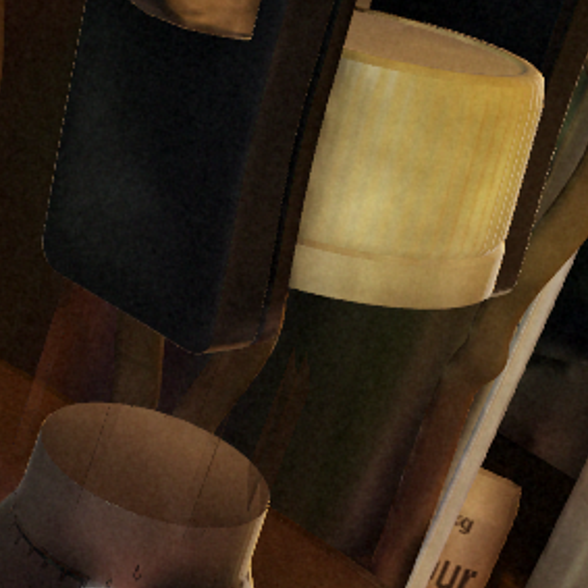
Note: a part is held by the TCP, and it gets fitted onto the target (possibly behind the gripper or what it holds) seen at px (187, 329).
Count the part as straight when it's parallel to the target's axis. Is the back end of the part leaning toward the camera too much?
No
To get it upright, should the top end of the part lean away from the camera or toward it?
toward
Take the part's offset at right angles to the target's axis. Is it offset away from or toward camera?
Toward
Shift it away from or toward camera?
Away
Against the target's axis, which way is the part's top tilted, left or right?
left
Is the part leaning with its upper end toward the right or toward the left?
Its upper end is leaning toward the left.
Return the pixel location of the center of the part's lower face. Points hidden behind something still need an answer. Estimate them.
[321, 242]
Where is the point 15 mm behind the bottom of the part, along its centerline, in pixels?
[358, 86]
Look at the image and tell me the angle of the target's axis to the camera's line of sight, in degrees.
69
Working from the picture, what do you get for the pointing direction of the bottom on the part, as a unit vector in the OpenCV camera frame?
[-0.22, 0.91, 0.36]
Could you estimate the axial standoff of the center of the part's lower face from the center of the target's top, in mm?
15.4
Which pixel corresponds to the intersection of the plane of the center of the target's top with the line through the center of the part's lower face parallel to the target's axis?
[267, 384]
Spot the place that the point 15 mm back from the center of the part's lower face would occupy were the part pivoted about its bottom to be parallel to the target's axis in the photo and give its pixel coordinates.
[378, 93]
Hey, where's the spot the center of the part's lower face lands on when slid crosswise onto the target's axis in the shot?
[236, 190]
